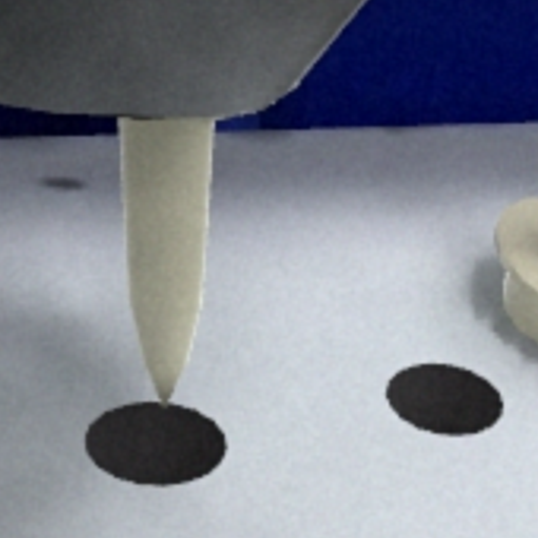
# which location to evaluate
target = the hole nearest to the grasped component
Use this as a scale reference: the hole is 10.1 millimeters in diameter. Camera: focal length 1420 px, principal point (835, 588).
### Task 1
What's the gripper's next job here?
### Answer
Move the grasped component 2 mm nearer to the camera. Then push it straight in.
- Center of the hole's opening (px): (157, 442)
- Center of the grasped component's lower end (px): (164, 409)
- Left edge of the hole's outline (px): (84, 441)
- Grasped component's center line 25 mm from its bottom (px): (166, 129)
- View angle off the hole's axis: 49°
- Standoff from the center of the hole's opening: 2 mm
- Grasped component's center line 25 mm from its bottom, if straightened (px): (160, 125)
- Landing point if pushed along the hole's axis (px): (164, 425)
